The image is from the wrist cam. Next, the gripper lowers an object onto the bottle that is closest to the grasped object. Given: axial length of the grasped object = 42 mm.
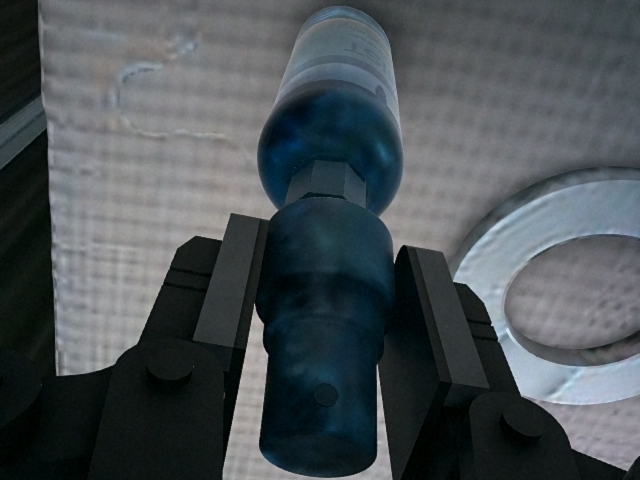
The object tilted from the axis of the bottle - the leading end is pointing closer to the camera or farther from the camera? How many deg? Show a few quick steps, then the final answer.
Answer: If it were straight, the object would be seen about 32° from end-on
It's seen about 47° from end-on
Its back end leans 47 - 32 = 15° farther from the camera, so its leading end points closer to the camera
Answer: 15° closer

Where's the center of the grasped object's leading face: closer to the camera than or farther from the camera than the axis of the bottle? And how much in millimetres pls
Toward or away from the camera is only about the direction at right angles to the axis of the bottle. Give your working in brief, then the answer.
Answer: Leading end at (328, 241), bottle at (322, 231)
Gap along the axis ≈ 15.2 mm
Pushed straight on, it lands at (332, 203)
Its miss has a component of 28.9 px closer to the camera
Scale that way ≈ 4.08 px/mm
Offset = 28.9 / 4.08 = 7.1 mm
Answer: 7.1 mm closer

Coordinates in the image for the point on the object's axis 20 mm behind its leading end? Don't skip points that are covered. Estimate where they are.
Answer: (321, 329)

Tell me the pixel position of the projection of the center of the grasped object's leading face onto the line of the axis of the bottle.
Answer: (317, 271)
